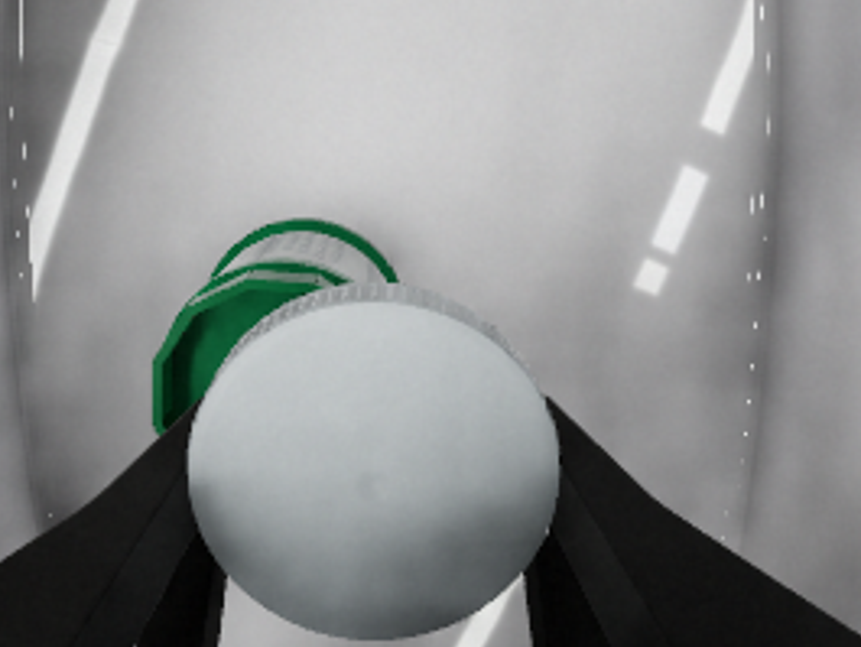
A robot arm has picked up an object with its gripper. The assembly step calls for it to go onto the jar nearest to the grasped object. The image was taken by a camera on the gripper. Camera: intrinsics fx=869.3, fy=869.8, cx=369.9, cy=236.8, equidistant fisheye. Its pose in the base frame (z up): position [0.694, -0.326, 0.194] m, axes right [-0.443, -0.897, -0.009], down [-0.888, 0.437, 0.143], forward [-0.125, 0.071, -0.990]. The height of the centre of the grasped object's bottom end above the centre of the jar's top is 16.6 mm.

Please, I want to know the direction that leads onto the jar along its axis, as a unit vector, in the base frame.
[0.00, 0.00, -1.00]

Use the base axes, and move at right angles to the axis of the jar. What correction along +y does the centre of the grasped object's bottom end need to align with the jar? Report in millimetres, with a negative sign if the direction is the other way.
11.9

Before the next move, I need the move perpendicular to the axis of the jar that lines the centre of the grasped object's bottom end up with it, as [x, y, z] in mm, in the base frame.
[6.3, 11.9, 0.0]

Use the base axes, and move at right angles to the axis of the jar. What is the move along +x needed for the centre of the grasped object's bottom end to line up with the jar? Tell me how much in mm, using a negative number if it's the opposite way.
6.3

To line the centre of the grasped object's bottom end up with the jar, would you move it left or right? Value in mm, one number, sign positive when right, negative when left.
-13.3

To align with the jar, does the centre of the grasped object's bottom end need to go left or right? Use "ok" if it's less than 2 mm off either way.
left

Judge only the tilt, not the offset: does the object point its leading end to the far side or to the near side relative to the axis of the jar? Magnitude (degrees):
far side, 1°

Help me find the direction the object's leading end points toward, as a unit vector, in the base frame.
[-0.02, 0.01, -1.00]
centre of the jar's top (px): (274, 404)
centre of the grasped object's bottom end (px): (374, 455)
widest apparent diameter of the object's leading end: 348 px
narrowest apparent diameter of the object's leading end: 321 px
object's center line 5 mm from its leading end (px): (373, 471)
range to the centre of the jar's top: 11.8 cm
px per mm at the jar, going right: 7.4
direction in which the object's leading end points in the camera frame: [0.01, -0.12, 0.99]
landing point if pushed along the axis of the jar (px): (374, 407)
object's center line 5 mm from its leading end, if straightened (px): (373, 472)
